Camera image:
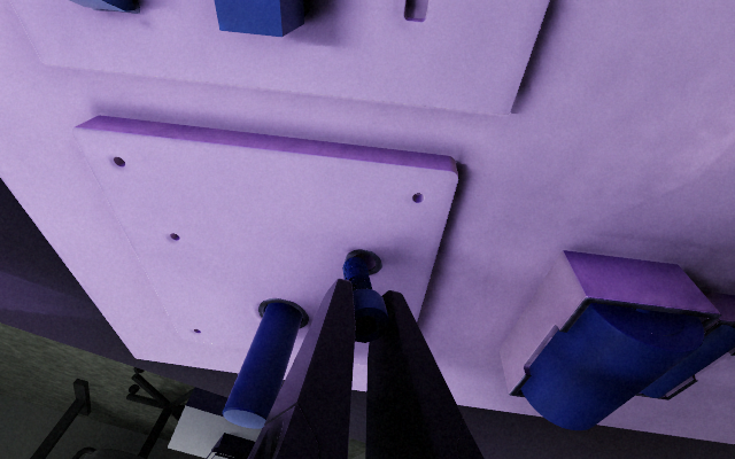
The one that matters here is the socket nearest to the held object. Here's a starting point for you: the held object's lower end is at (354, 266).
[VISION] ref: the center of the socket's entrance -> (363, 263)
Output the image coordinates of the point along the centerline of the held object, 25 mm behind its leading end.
(364, 317)
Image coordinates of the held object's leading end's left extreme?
(342, 265)
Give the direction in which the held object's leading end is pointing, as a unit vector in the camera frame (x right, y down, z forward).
[-0.15, -0.46, 0.88]
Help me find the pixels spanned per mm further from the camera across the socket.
2.0
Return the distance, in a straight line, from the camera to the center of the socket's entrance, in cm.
11.5 cm
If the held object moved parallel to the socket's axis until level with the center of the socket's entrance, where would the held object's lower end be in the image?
(355, 259)
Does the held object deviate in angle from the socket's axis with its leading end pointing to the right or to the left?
Left
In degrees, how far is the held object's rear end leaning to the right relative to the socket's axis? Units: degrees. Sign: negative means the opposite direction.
13
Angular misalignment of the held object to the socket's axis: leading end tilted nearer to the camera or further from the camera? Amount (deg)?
Further, 14°
